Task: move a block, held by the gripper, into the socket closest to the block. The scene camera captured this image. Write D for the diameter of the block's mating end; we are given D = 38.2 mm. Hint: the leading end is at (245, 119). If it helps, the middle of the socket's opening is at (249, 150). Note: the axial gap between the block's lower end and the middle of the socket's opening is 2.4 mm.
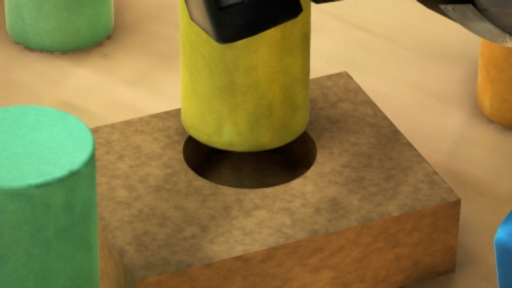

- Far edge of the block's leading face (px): (245, 87)

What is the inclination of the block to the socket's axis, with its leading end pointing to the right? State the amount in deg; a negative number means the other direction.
+0.2
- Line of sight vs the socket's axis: 56.1°
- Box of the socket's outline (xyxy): [182, 114, 317, 188]

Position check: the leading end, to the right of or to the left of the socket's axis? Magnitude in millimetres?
Left, 2 mm
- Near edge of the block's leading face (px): (244, 153)

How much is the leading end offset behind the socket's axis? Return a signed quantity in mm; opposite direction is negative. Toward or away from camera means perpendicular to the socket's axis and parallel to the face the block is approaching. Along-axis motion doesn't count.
+13

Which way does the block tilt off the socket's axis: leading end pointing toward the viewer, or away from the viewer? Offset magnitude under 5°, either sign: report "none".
none

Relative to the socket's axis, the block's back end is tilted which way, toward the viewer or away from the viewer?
Away
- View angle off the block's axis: 58.6°
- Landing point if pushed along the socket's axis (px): (245, 126)
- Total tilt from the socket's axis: 1.6°
